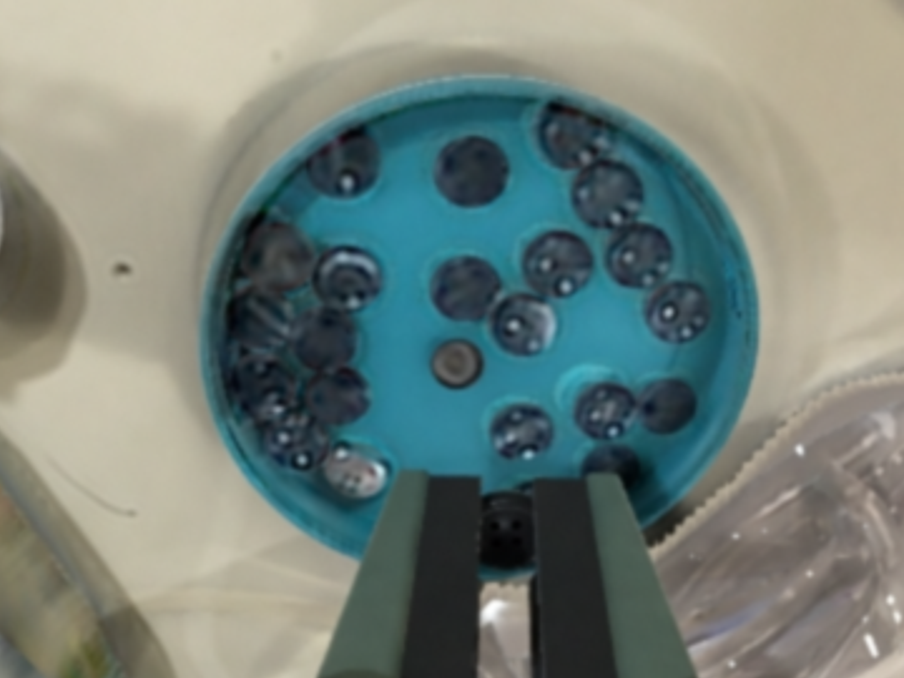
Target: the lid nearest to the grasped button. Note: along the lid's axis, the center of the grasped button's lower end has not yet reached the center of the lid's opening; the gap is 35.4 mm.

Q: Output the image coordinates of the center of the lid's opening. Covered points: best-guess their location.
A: [485, 369]
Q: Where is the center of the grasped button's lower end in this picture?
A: [506, 524]
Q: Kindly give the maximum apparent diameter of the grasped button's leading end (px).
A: 89
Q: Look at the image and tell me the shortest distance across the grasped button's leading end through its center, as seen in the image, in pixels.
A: 73
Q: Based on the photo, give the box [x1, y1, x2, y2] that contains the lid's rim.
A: [207, 94, 750, 575]
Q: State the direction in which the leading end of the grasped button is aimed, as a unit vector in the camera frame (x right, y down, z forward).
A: [0.00, -0.56, 0.83]
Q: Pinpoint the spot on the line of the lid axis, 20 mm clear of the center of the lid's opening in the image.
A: [494, 430]
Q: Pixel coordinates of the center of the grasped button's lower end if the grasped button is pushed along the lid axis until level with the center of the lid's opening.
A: [487, 401]
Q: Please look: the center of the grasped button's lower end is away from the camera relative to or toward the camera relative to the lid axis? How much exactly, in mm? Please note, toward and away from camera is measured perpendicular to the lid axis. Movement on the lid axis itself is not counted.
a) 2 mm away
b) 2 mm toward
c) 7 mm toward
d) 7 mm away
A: d
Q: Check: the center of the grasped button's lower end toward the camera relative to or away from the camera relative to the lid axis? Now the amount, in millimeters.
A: 7 mm away
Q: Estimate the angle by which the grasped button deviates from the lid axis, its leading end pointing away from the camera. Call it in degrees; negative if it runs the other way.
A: 5
